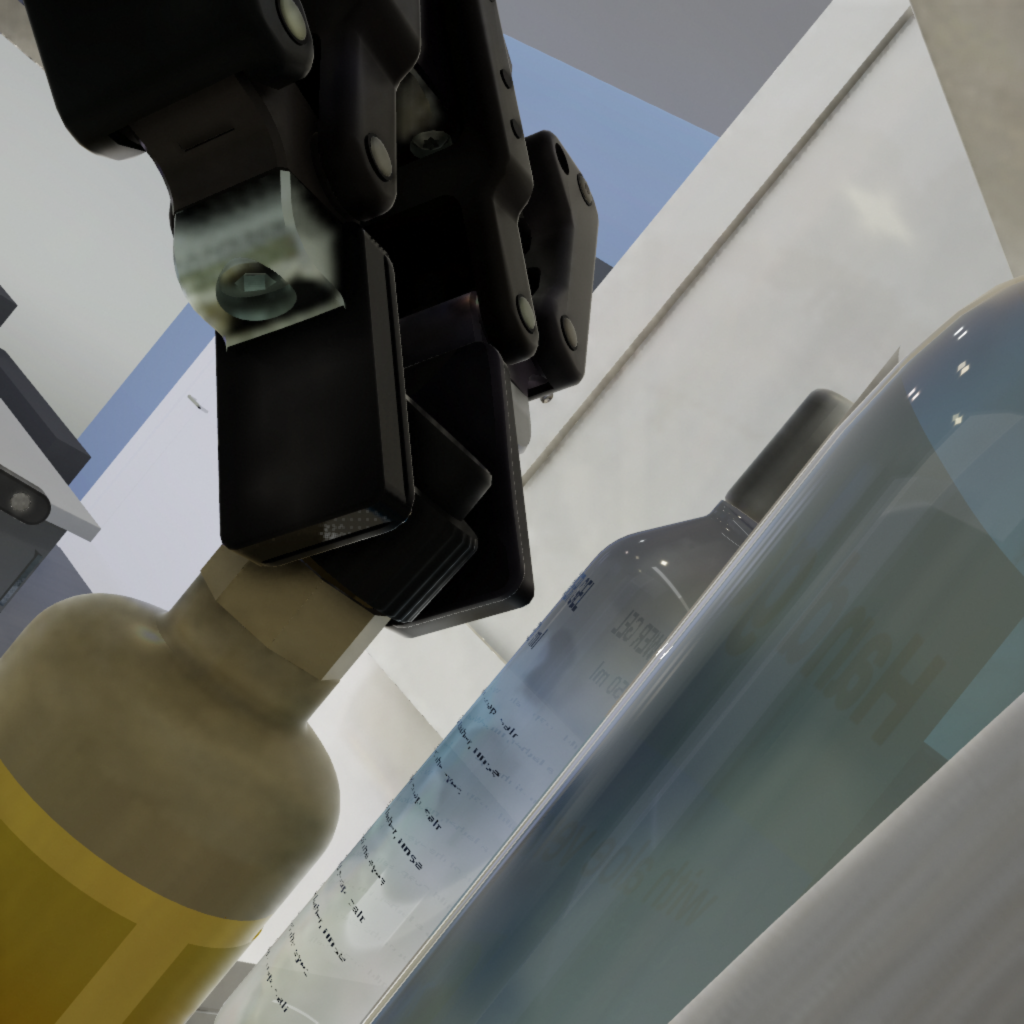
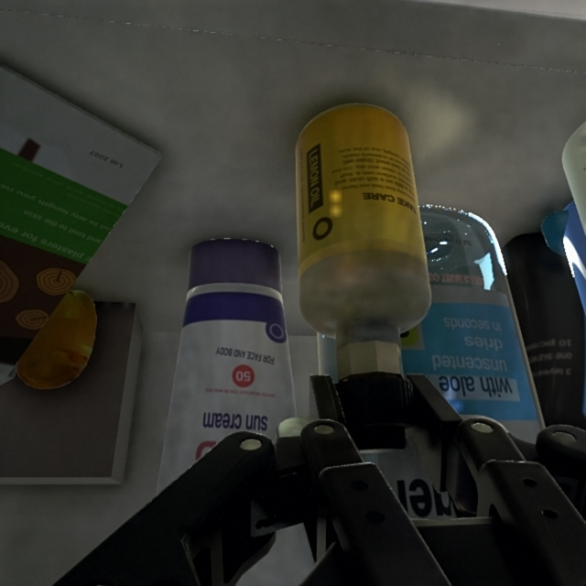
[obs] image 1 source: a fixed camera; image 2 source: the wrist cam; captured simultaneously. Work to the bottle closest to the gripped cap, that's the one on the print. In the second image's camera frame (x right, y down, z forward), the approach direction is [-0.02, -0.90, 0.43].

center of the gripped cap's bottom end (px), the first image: (328, 549)
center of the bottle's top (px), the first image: (323, 562)
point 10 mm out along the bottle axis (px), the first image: (374, 501)
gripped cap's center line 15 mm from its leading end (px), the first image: (410, 461)
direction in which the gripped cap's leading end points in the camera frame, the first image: [-0.68, 0.73, 0.04]
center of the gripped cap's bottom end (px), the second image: (369, 385)
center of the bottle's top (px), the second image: (371, 380)
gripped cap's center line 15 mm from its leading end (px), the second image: (374, 432)
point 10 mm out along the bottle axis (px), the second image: (374, 411)
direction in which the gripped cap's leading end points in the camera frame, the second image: [-0.03, -0.92, 0.38]
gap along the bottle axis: 2 mm
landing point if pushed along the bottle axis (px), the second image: (369, 380)
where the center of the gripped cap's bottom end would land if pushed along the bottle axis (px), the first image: (320, 560)

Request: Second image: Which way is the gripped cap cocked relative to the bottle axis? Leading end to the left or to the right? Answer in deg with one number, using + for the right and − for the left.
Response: 0

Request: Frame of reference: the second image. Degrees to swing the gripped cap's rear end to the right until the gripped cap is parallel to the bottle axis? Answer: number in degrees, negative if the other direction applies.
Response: 0

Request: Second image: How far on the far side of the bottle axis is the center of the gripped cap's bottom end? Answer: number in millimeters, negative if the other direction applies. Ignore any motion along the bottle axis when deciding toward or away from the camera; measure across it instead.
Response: 0

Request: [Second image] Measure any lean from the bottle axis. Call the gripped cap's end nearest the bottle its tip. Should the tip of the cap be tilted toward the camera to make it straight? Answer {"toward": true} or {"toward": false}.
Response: {"toward": false}

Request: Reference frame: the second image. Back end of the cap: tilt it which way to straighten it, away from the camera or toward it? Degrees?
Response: Toward the camera, 3°
